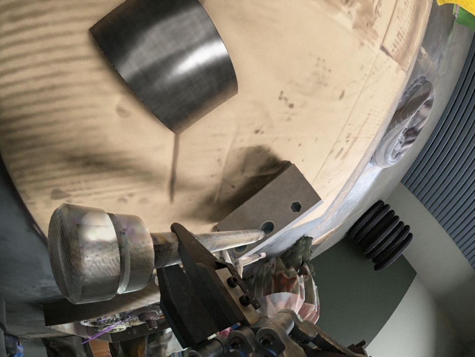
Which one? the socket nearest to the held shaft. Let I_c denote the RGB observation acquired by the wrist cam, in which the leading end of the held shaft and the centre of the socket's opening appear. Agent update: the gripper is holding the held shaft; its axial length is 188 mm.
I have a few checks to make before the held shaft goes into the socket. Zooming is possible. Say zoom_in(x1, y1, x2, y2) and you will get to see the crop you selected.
zoom_in(200, 180, 300, 280)
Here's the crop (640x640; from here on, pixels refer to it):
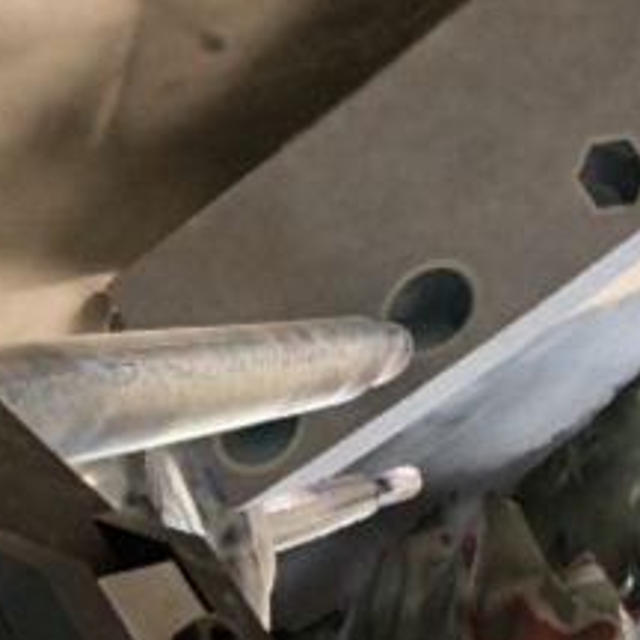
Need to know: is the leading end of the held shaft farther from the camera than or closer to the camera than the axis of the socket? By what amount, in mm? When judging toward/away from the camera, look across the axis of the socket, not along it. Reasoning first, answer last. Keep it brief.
Leading end at (380, 354), socket at (430, 309)
Gap along the axis ≈ 15.3 mm
Pushed straight in, it lands at (410, 348)
Its miss has a component of 25.3 px farther from the camera
Scale that way ≈ 5.43 px/mm
Offset = 25.3 / 5.43 = 4.7 mm
So: farther, 4.7 mm
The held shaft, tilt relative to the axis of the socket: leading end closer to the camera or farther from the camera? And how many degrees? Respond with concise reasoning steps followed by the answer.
If it were straight, the held shaft would be seen about 20° from end-on
It's seen about 21° from end-on
Its tail end leans 21 - 20 = 1° farther from the camera, so its leading end points closer to the camera
So: closer, 1°
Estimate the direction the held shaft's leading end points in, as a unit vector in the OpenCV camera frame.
[0.45, 0.18, 0.87]
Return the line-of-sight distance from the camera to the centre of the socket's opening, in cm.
23.6 cm
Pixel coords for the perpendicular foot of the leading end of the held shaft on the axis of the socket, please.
(401, 313)
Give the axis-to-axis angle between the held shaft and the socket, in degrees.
1°
